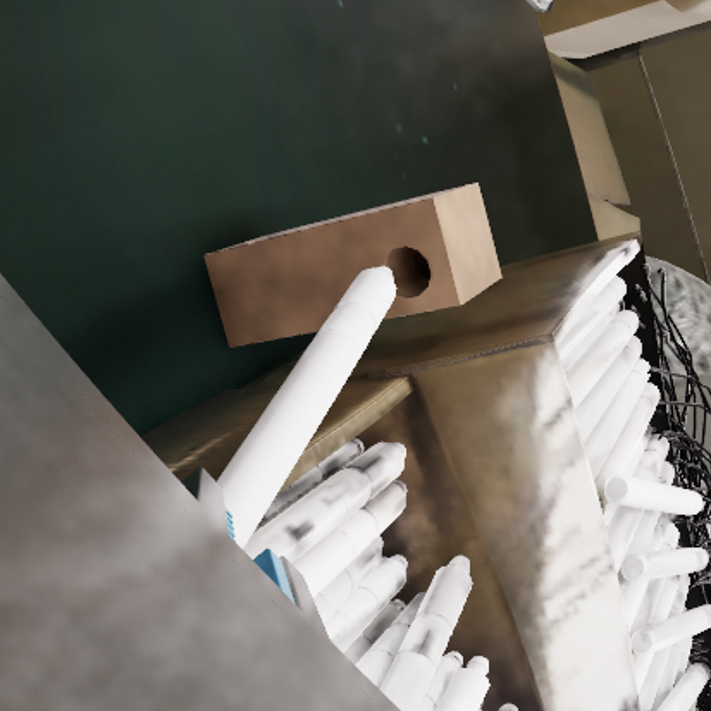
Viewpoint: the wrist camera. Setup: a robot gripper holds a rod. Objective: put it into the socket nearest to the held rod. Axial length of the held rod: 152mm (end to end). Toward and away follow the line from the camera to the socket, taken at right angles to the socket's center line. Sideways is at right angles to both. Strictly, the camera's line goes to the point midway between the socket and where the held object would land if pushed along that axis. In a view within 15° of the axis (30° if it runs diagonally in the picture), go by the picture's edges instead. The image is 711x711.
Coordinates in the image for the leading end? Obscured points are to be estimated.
[383, 274]
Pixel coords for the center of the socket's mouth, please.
[406, 272]
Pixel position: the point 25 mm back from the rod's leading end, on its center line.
[356, 316]
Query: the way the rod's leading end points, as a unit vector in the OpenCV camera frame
[0.32, -0.43, 0.85]
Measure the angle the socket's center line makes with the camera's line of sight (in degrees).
26
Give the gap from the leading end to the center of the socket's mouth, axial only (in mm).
24.4
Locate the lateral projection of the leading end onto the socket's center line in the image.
[371, 289]
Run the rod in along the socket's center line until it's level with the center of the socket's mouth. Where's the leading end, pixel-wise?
[417, 258]
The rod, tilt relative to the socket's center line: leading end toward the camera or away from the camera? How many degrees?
1° away
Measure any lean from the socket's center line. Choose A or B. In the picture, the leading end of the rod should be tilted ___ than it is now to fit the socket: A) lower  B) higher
A
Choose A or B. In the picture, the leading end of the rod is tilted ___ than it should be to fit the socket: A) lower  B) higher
B
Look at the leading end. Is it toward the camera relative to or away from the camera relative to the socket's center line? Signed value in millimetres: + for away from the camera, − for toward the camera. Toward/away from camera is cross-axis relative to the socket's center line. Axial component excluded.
-5.4
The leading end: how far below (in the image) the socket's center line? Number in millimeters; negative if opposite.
-2.3
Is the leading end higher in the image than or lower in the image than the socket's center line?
Higher
